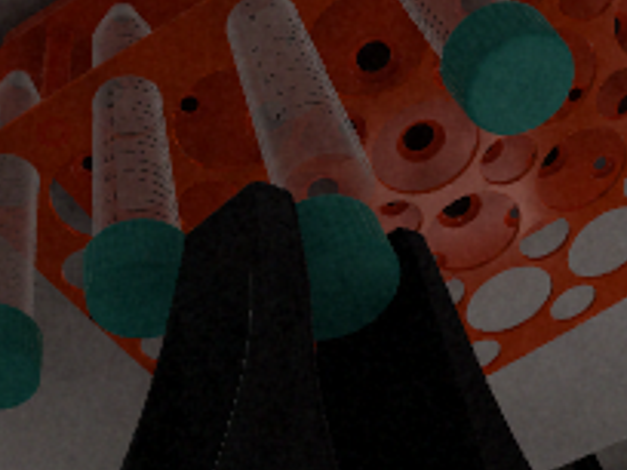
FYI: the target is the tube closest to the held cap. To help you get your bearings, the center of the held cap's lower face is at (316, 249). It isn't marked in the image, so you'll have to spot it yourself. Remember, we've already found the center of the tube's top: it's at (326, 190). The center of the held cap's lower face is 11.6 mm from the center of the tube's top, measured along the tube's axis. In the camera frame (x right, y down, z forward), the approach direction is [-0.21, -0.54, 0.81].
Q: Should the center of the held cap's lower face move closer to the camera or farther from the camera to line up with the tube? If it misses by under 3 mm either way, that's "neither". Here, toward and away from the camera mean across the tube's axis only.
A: neither
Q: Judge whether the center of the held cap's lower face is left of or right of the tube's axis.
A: left
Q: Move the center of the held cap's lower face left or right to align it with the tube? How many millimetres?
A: 4.6 mm right
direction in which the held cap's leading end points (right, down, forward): [-0.30, -0.52, 0.80]
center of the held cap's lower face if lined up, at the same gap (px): (343, 235)
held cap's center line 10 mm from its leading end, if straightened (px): (331, 293)
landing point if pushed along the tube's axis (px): (301, 203)
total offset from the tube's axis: 4.7 mm
